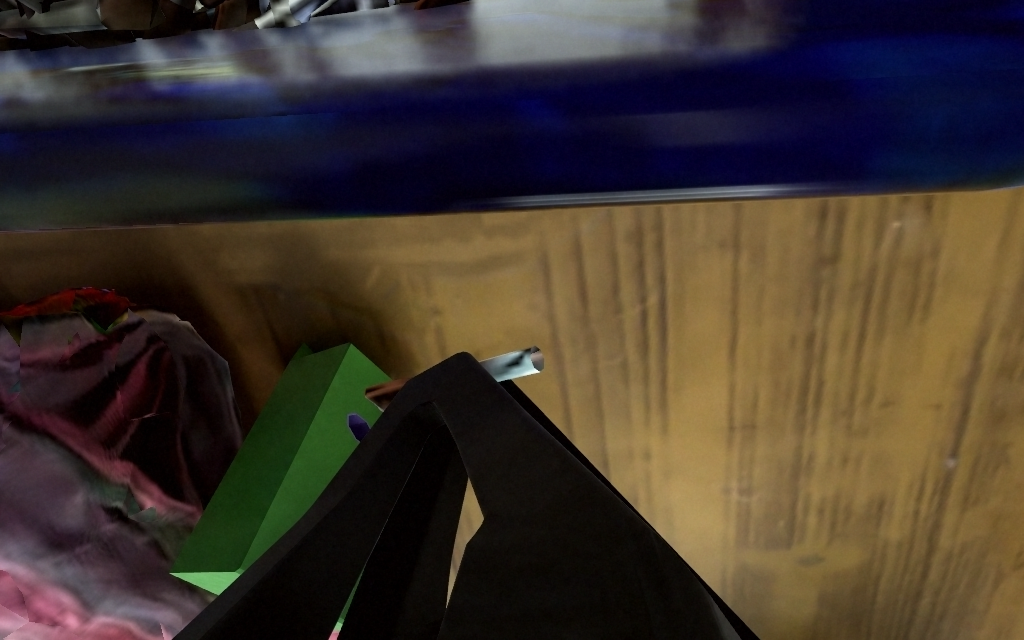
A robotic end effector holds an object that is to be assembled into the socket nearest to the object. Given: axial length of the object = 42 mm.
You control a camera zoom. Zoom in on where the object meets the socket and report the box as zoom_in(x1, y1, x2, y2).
zoom_in(290, 360, 410, 480)
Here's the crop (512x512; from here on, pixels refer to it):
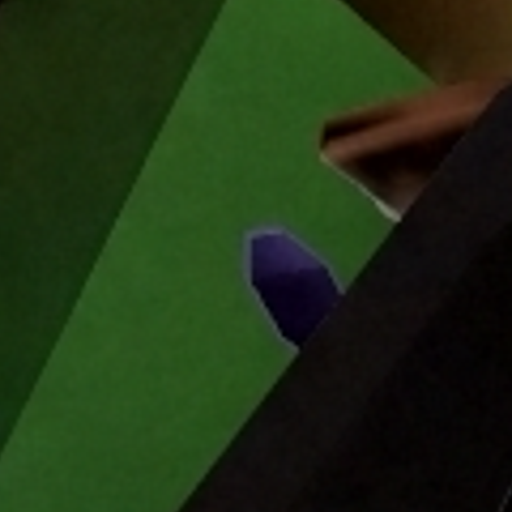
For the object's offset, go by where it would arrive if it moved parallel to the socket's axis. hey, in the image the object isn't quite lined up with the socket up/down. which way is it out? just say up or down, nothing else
up
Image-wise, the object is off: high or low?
High
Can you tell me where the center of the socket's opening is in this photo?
(304, 300)
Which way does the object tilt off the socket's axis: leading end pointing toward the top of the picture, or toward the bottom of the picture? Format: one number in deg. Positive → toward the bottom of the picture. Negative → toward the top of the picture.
1.0
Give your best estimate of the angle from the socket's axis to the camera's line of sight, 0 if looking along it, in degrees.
42.3 deg
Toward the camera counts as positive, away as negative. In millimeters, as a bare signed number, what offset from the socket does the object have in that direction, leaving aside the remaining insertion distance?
3.0
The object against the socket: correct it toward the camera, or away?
away
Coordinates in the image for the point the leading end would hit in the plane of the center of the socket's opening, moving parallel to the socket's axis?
(241, 205)
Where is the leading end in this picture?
(345, 180)
